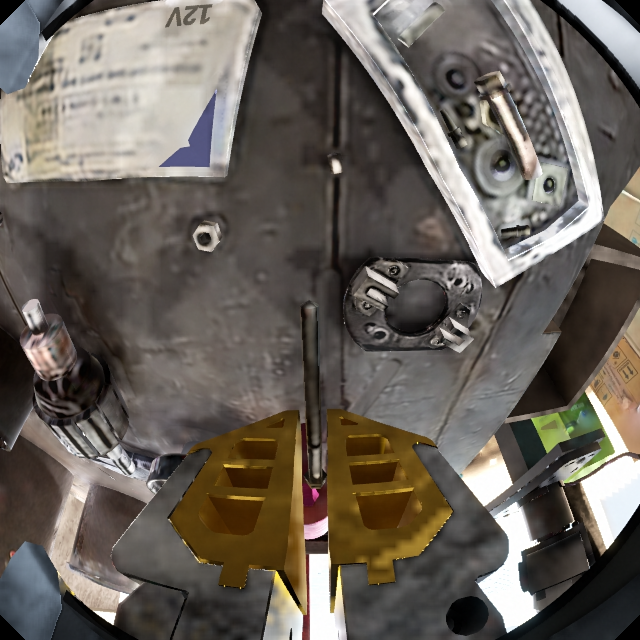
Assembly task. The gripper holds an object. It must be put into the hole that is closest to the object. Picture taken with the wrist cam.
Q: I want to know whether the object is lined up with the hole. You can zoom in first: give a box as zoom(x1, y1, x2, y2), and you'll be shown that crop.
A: zoom(280, 430, 390, 540)
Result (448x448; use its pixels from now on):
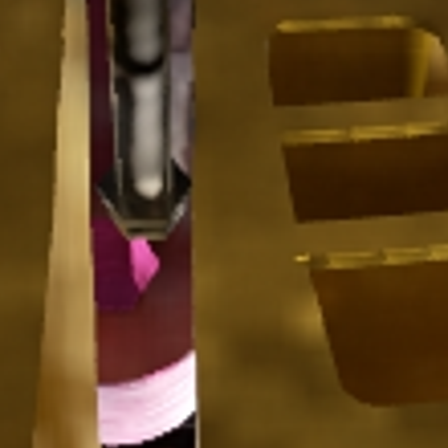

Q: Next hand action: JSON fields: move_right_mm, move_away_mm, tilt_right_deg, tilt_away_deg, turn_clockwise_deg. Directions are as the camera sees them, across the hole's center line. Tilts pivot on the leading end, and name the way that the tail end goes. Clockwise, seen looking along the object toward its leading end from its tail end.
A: {"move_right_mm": -4.5, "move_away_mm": -1.4, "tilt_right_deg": 0, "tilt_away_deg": -16, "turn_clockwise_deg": 0}
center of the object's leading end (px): (146, 213)
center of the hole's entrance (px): (102, 263)
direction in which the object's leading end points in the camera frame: [0.02, 0.93, 0.37]
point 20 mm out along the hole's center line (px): (94, 192)
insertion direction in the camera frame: [-0.01, 0.79, 0.62]
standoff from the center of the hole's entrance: 10 mm
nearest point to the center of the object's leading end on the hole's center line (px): (98, 230)
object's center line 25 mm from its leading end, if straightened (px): (145, 100)
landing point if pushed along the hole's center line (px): (146, 248)
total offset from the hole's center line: 5 mm
